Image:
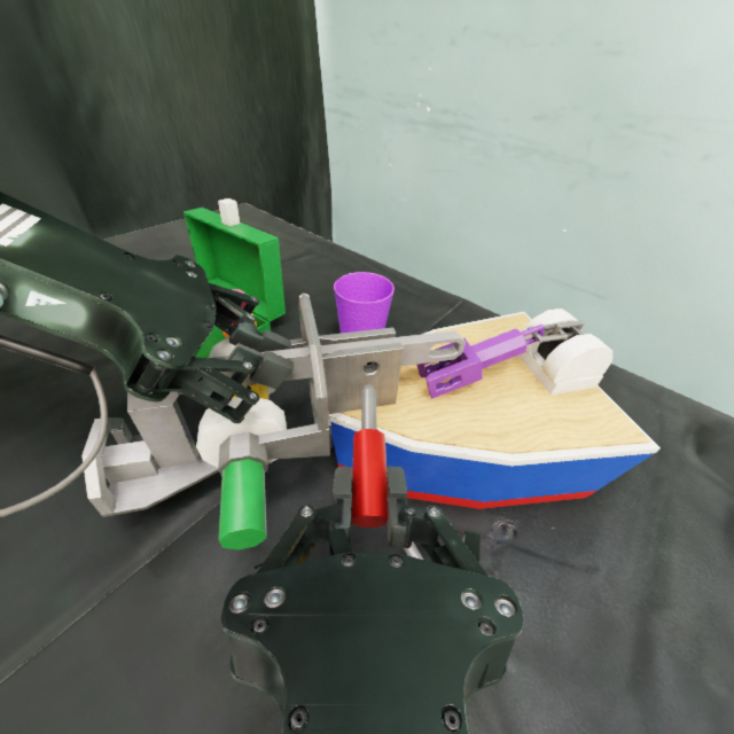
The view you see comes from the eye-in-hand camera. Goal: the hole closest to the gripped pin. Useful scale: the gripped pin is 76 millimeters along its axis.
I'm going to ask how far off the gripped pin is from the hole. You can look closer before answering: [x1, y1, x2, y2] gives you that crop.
[310, 340, 430, 460]
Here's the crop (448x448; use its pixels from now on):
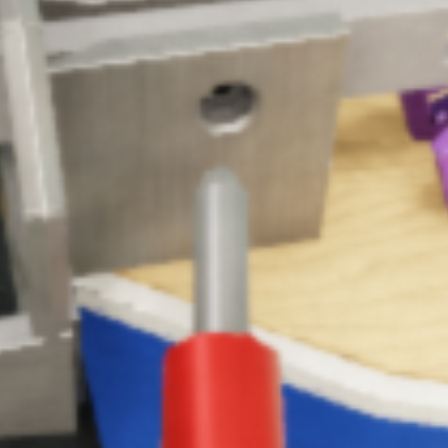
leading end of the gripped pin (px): (220,174)
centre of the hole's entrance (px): (229,107)
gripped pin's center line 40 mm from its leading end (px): (221,405)
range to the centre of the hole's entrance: 22.3 cm
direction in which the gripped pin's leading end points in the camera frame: [0.00, -0.75, 0.66]
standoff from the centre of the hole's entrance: 17 mm
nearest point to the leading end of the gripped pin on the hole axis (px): (255,181)
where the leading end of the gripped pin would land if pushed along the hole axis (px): (195,100)
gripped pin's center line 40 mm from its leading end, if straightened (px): (290,383)
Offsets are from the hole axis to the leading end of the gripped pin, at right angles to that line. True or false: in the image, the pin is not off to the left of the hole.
False
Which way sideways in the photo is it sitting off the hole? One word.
left
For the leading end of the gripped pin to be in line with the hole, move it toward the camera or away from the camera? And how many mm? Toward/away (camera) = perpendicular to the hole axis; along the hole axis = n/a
away, 4 mm
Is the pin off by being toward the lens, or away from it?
Toward the lens, 4 mm.
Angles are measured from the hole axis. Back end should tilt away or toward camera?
toward
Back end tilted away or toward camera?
away
